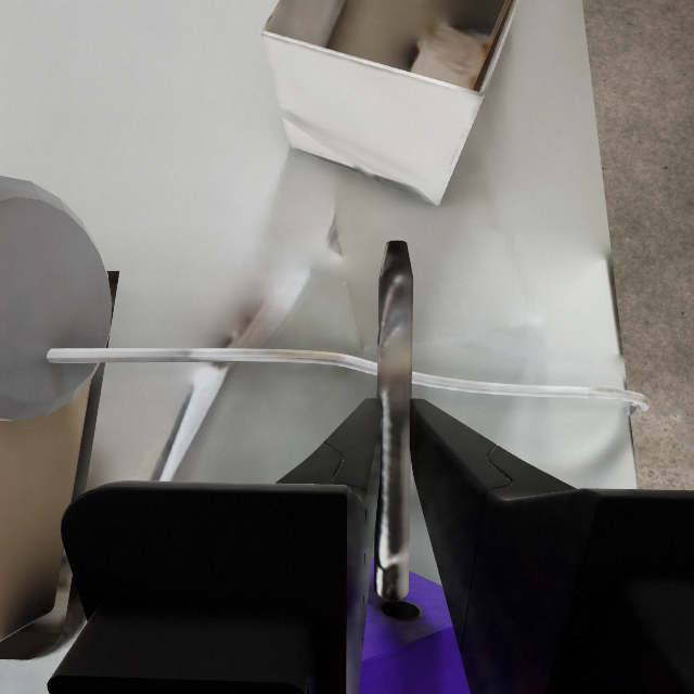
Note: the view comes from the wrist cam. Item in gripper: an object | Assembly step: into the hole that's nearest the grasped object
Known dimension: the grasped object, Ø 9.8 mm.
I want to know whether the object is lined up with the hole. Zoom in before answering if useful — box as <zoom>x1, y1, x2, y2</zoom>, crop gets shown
<zoom>290, 450, 480, 640</zoom>
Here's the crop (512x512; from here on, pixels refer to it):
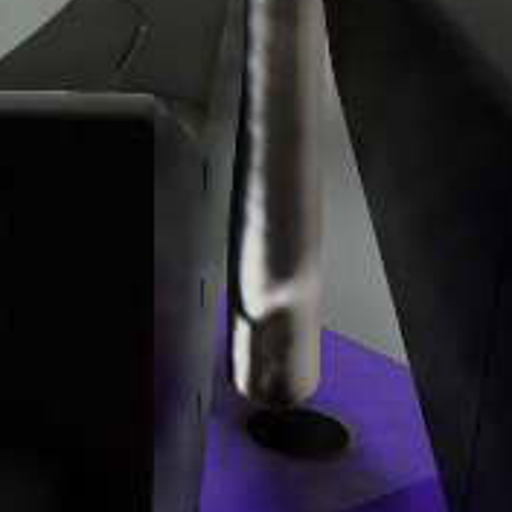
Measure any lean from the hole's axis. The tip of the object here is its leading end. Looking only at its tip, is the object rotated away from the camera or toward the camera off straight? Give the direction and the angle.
Away from the camera, 10°
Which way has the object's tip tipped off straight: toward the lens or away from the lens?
Away from the lens, by 10°.
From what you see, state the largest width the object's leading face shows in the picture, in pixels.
85 px
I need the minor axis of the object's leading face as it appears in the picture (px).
52 px
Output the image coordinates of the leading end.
[271, 393]
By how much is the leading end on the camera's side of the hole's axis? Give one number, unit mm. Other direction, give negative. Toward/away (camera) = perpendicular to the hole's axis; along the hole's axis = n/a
-0.8
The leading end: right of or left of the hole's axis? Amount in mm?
left, 2.7 mm
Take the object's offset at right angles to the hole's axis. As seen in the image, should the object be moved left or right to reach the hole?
Right
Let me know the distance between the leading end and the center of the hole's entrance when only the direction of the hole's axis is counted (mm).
3.0 mm
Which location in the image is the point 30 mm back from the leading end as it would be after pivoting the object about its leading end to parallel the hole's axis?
[277, 94]
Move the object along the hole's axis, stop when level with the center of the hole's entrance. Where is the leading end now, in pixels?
[271, 424]
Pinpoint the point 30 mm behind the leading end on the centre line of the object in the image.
[276, 106]
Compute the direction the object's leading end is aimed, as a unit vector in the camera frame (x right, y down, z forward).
[-0.02, 1.00, -0.02]
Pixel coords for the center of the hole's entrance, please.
[296, 430]
